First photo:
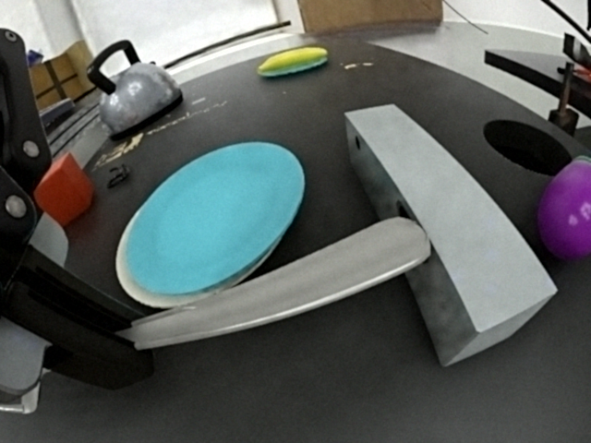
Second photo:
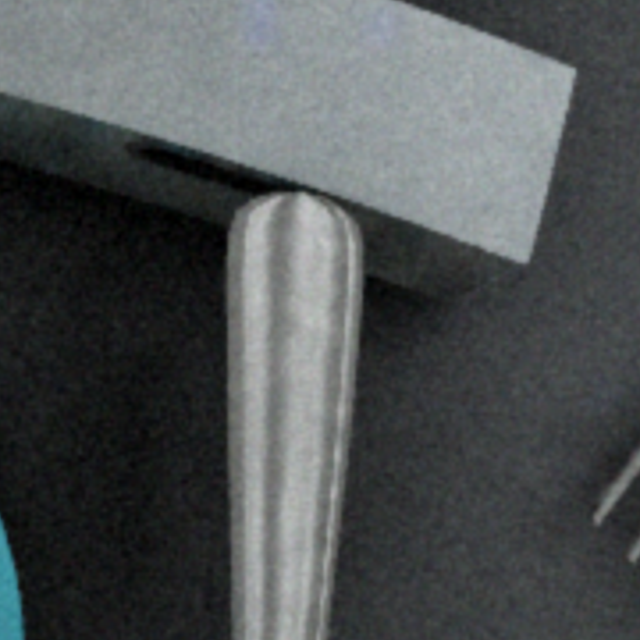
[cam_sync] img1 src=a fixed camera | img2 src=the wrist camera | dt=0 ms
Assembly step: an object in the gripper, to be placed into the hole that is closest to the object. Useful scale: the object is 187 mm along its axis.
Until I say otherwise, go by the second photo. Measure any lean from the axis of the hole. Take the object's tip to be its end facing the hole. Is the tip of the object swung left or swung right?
It's swung left.
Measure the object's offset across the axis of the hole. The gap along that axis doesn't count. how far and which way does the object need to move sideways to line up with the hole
9 mm left
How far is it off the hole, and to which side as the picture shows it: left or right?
9 mm to the right
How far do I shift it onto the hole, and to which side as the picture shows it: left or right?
9 mm to the left
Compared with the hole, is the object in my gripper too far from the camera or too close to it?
It's too close to the camera.
